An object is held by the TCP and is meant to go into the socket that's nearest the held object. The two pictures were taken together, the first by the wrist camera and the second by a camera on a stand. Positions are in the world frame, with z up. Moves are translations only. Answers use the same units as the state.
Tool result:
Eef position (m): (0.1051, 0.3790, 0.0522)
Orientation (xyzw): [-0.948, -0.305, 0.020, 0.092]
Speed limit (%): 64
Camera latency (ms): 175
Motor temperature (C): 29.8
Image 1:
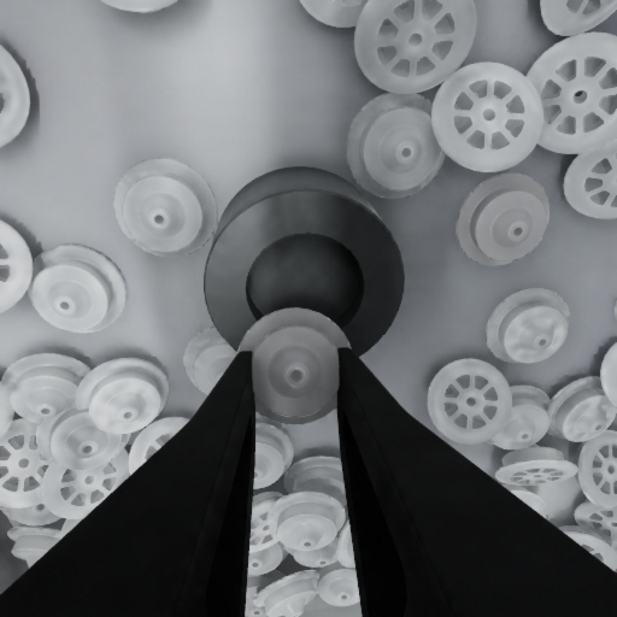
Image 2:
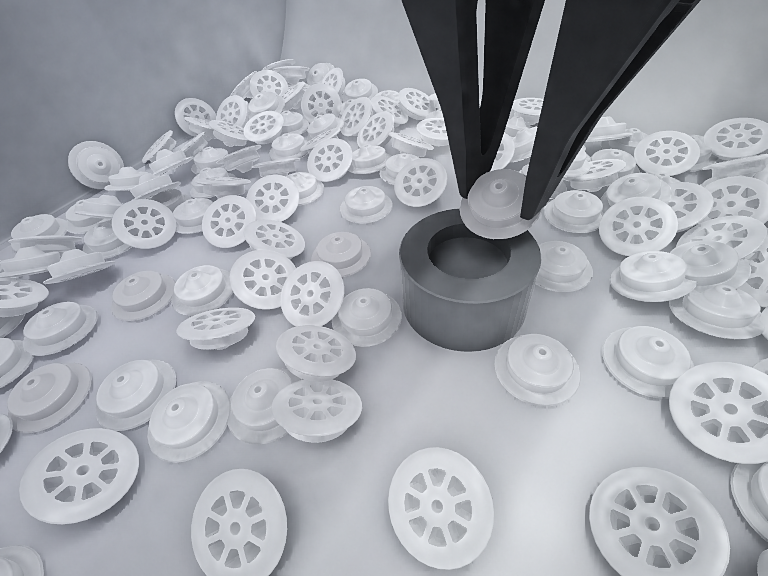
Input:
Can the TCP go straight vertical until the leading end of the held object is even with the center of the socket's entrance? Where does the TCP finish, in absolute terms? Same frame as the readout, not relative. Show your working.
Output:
Now at (0.1051, 0.3790, 0.0522)
Move by (0.0000, 0.0000, -0.0108)
x: 0.1051 + 0.0000 = 0.1051
y: 0.3790 + 0.0000 = 0.3790
z: 0.0522 - 0.0108 = 0.0414
Answer: (0.1051, 0.3790, 0.0414)
